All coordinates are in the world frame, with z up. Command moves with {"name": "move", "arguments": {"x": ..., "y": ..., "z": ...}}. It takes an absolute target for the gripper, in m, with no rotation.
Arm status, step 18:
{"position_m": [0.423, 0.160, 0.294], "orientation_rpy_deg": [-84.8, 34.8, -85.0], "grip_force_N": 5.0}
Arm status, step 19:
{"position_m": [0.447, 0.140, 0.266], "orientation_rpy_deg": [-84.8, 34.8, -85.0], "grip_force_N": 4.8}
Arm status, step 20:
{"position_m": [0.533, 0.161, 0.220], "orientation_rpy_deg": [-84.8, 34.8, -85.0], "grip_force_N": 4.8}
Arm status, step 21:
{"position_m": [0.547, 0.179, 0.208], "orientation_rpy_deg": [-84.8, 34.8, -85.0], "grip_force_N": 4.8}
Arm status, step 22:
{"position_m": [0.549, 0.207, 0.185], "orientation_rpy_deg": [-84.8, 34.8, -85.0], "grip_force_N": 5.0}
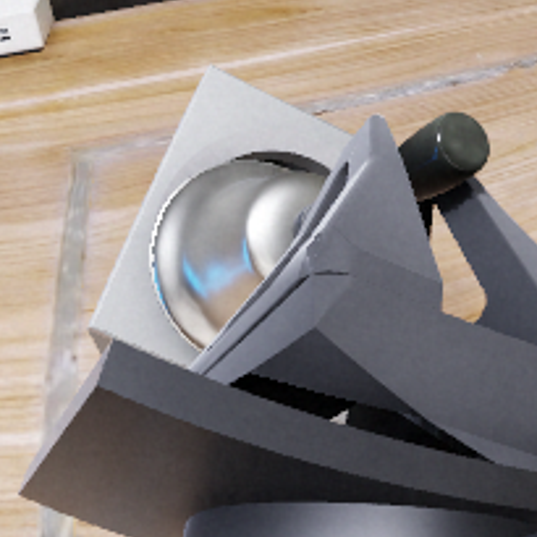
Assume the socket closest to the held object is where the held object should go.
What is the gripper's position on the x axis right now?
0.549 m

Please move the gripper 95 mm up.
{"name": "move", "arguments": {"x": 0.549, "y": 0.207, "z": 0.280}}
